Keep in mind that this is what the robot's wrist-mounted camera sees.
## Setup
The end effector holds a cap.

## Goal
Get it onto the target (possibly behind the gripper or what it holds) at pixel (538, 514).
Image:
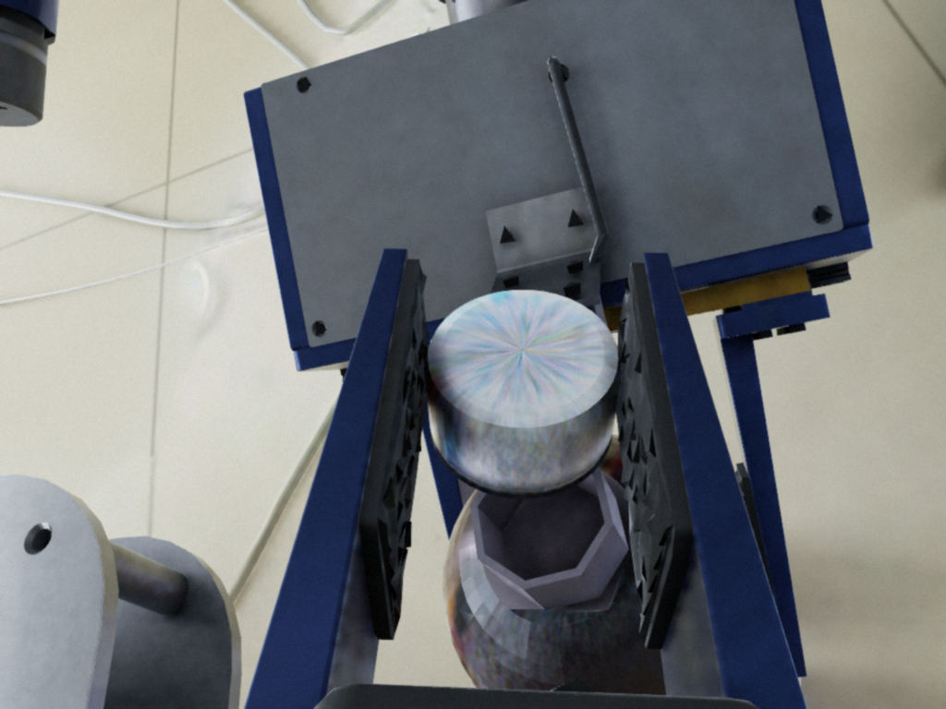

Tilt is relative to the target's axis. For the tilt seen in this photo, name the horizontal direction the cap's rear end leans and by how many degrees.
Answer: Right, 16°
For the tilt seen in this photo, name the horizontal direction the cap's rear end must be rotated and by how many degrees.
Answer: Left, 16°
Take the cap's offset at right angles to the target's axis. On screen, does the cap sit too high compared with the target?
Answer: Yes
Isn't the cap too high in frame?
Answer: Yes
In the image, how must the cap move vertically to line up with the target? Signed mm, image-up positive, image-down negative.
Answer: -13 mm
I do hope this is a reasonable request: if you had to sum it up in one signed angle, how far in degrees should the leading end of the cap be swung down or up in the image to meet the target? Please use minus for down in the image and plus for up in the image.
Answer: +12°
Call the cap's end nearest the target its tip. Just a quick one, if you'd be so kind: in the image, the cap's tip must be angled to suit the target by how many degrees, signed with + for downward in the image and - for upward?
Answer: -12°
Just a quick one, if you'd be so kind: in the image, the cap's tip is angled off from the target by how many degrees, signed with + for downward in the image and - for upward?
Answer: +12°
